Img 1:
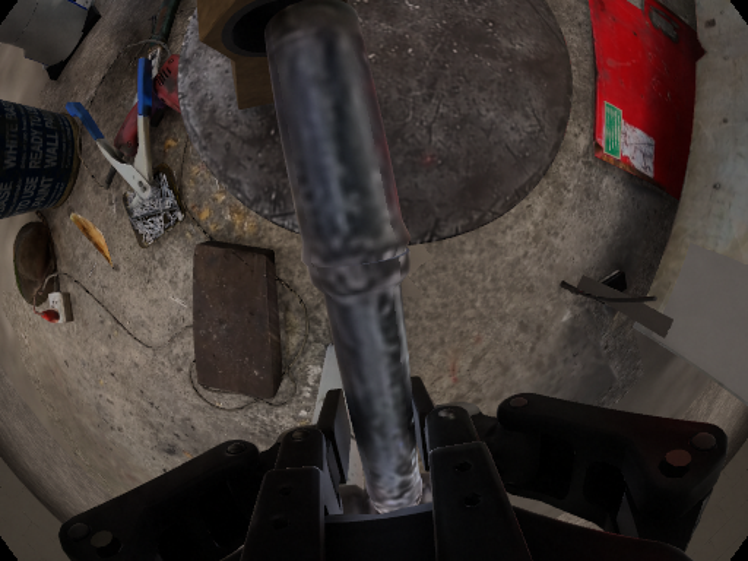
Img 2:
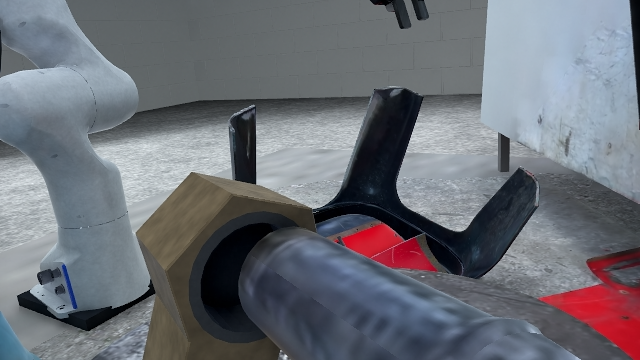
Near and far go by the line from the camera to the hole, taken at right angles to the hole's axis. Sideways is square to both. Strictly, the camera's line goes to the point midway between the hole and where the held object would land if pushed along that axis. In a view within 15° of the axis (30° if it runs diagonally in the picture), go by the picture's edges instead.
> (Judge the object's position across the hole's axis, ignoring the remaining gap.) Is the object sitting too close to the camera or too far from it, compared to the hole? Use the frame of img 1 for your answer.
Too far
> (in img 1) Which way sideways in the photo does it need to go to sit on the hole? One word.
left
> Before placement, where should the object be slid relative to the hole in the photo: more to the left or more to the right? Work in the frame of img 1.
It should be slid more to the left.
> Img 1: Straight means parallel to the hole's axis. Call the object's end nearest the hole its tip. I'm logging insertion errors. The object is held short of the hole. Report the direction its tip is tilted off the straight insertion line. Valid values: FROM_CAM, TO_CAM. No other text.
FROM_CAM
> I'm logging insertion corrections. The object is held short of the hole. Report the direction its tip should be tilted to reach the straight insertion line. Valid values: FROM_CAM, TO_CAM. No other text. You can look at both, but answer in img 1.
TO_CAM
